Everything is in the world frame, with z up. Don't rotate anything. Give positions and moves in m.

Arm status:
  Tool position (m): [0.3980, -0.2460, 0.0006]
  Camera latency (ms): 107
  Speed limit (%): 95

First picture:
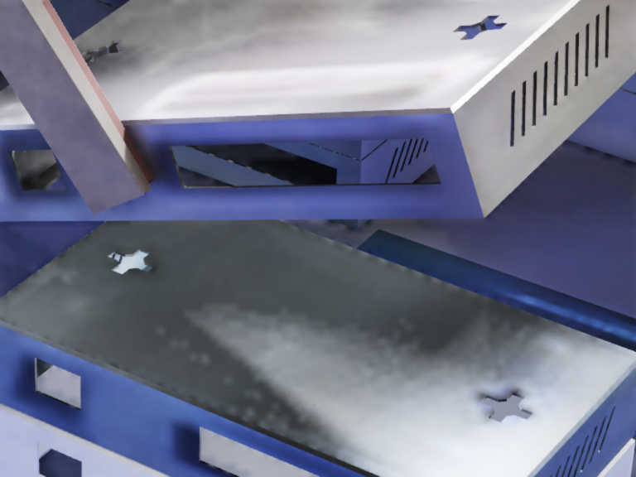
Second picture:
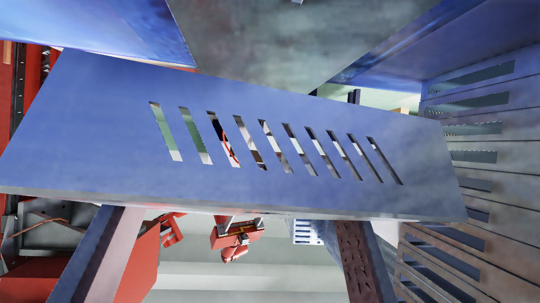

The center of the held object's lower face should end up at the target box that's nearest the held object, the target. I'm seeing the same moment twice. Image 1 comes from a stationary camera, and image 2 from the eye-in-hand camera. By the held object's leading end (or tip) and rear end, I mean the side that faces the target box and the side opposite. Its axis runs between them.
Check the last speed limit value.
95%

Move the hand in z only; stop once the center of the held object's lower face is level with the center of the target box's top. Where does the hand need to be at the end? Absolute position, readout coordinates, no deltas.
[0.3980, -0.2460, -0.0658]
